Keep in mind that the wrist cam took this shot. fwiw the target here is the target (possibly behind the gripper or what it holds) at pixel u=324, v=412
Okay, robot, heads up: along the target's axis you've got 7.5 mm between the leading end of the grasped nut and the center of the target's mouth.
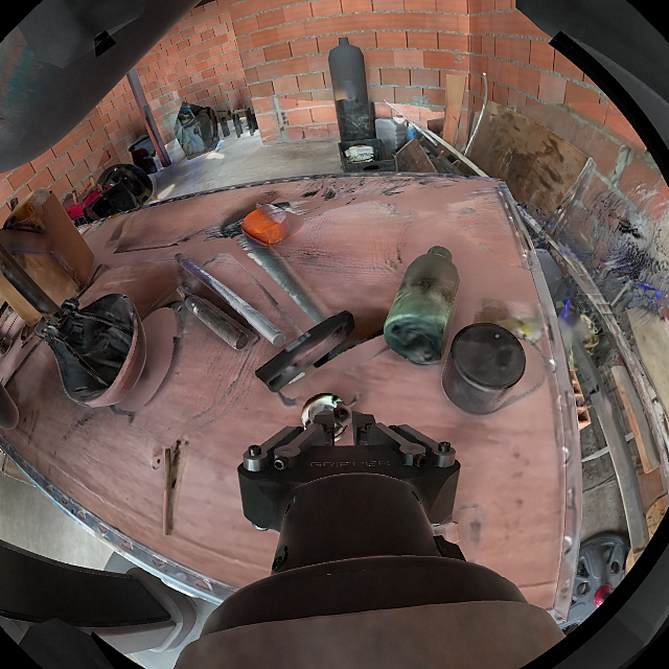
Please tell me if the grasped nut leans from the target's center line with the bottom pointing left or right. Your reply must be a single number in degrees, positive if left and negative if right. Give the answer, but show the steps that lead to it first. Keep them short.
Bottom at x=342, y=418
10 mm back along its center line: x=342, y=412
If it were straight, that would be at x=340, y=414
The difference has a component of 2.0 px right
At about 1.35 px/mm, that's 2.0 / 1.35 = 1.5 mm
Its top leans asin(1.5 / 10) = 9° that way, so its bottom points left
Answer: 9
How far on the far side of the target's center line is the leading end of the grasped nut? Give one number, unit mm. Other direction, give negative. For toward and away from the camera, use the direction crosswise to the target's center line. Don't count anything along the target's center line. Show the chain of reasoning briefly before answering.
Bottom at x=342, y=418, target at x=324, y=412
Gap along the axis ≈ 7.5 mm
Pushed straight in, it lands at x=343, y=421
Its miss has a component of 14.9 px toward the camera
Scale that way ≈ 1.15 px/mm
Offset = 14.9 / 1.15 = 13.0 mm
Answer: -13.0
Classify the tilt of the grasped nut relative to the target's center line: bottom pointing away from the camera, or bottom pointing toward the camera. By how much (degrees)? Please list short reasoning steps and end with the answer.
Bottom at x=342, y=418
10 mm back along its center line: x=342, y=412
If it were straight, that would be at x=340, y=414
The difference has a component of 0.5 px away from the camera
At about 1.24 px/mm, that's 0.5 / 1.24 = 0.4 mm
Its top leans asin(0.4 / 10) = 2° that way, so its bottom points toward the camera
Answer: 2° toward
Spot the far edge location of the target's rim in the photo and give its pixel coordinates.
x=319, y=399
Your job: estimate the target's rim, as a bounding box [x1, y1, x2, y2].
[308, 398, 339, 427]
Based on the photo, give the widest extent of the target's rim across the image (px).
31
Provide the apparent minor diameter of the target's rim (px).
28
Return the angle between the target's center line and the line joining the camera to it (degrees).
24
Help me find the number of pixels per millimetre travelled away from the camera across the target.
1.1
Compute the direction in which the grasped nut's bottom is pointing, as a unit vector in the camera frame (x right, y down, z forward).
[0.00, 0.66, 0.75]
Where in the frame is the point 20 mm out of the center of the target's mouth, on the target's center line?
x=319, y=403
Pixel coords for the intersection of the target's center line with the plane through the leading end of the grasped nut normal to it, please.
x=322, y=409
